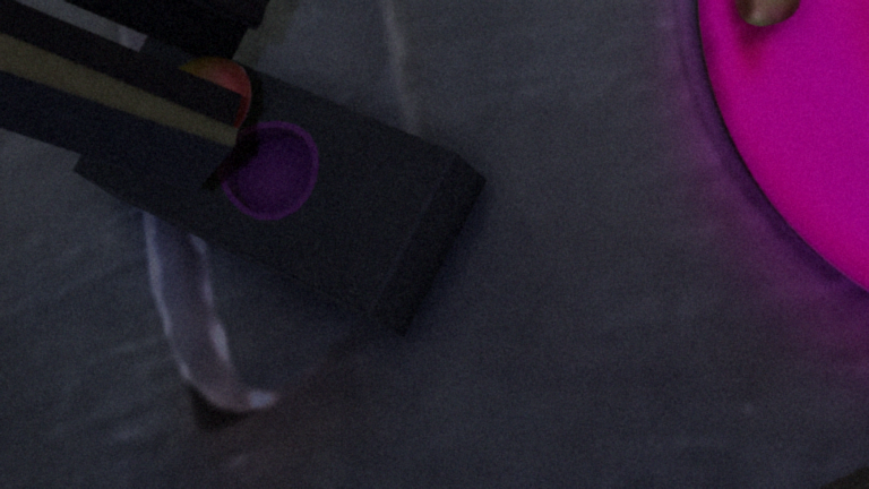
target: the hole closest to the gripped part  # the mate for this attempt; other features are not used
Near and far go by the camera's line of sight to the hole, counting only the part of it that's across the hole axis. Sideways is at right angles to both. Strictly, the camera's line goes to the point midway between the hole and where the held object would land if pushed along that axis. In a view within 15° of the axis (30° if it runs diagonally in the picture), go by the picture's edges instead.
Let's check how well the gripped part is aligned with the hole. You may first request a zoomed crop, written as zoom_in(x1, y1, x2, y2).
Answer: zoom_in(170, 40, 400, 270)
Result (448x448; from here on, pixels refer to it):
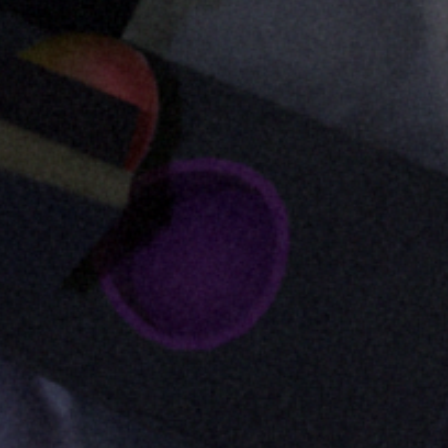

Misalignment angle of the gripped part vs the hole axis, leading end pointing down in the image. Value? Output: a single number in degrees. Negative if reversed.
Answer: -5

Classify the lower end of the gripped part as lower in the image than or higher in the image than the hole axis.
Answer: higher

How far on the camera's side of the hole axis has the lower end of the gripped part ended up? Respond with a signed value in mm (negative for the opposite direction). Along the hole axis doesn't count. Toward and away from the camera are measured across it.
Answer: -3.2

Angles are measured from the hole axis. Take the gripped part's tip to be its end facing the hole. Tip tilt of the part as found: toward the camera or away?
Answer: As found, the tip is tilted 8° toward the camera.

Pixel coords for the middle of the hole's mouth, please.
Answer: [187, 253]

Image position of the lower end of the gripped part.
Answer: [90, 124]

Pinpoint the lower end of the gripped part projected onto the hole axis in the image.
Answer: [82, 175]

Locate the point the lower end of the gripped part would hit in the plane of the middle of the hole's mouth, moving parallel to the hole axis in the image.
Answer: [194, 203]
